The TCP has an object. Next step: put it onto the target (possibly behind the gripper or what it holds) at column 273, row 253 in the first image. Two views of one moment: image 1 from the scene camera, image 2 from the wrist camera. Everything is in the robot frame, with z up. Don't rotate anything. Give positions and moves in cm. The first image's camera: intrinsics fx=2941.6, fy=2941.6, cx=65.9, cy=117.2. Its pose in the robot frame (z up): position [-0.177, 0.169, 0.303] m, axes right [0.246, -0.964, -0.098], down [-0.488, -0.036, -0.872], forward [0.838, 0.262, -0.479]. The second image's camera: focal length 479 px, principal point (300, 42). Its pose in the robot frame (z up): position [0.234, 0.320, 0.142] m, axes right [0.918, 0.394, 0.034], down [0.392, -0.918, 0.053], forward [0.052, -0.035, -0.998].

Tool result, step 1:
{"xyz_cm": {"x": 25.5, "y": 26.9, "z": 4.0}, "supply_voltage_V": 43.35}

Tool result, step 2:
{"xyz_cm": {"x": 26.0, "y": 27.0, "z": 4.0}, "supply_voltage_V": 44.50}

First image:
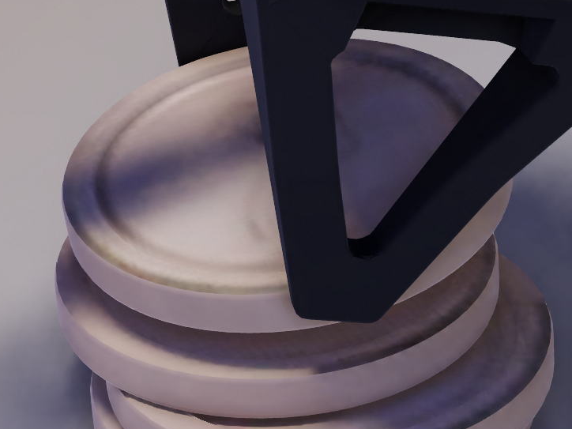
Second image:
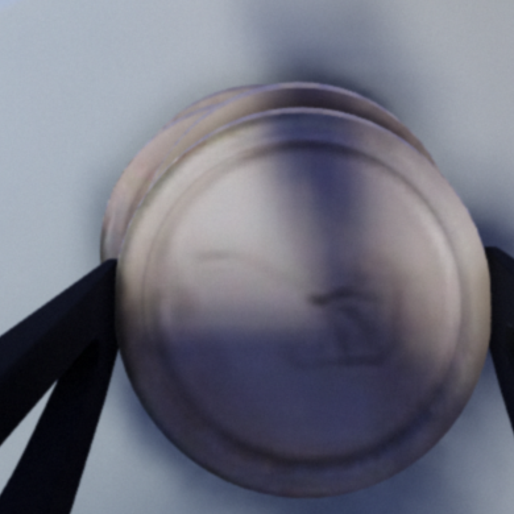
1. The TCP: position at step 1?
{"x": 25.5, "y": 26.9, "z": 4.0}

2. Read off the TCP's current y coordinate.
27.0

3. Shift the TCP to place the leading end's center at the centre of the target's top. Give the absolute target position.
{"x": 25.8, "y": 27.3, "z": 2.9}
